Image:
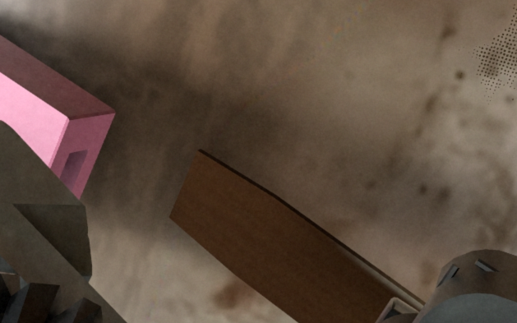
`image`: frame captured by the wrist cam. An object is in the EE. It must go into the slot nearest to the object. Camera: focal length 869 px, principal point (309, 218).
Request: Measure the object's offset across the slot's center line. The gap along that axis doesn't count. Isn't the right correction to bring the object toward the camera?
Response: Yes
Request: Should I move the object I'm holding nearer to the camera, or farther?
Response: I should move it nearer.
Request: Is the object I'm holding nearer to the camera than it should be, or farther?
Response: It's farther than it should be.
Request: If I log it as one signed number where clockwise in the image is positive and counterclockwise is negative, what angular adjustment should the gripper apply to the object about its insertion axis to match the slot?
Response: 10°
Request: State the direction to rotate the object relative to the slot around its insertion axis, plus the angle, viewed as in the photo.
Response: clockwise, 10°
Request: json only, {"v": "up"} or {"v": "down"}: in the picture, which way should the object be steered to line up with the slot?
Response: {"v": "down"}
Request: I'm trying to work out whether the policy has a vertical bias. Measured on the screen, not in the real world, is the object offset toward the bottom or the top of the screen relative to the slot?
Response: Top
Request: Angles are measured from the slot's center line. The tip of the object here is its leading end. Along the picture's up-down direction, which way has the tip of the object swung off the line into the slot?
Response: Upward
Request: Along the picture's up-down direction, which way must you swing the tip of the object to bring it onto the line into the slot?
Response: Downward
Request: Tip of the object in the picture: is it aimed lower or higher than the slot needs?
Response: higher
